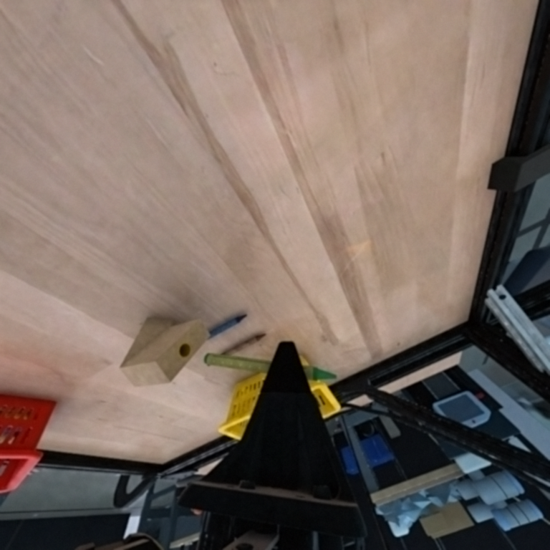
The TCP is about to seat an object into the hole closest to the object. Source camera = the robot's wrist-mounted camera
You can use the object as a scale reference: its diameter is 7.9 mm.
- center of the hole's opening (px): (185, 350)
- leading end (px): (206, 358)
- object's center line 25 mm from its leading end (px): (236, 362)
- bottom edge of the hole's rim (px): (185, 357)
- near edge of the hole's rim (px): (179, 351)
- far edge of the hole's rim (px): (190, 349)
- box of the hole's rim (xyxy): [179, 343, 190, 357]
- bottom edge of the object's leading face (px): (206, 363)
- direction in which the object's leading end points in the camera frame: [-0.96, 0.02, 0.29]
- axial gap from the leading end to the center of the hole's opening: 29 mm
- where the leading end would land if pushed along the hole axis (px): (179, 362)
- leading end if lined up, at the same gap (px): (210, 345)
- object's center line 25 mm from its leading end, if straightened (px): (233, 353)
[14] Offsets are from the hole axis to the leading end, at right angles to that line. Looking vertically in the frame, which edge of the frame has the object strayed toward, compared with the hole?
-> The bottom edge
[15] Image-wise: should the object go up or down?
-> Up
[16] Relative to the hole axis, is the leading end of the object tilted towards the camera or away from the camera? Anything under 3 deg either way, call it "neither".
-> towards
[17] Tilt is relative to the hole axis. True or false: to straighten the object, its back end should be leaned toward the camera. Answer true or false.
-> true
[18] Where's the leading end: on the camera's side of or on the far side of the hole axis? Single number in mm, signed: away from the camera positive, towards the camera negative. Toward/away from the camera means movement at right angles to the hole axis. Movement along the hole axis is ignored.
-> -5
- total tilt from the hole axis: 17 deg
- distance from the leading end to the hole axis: 10 mm
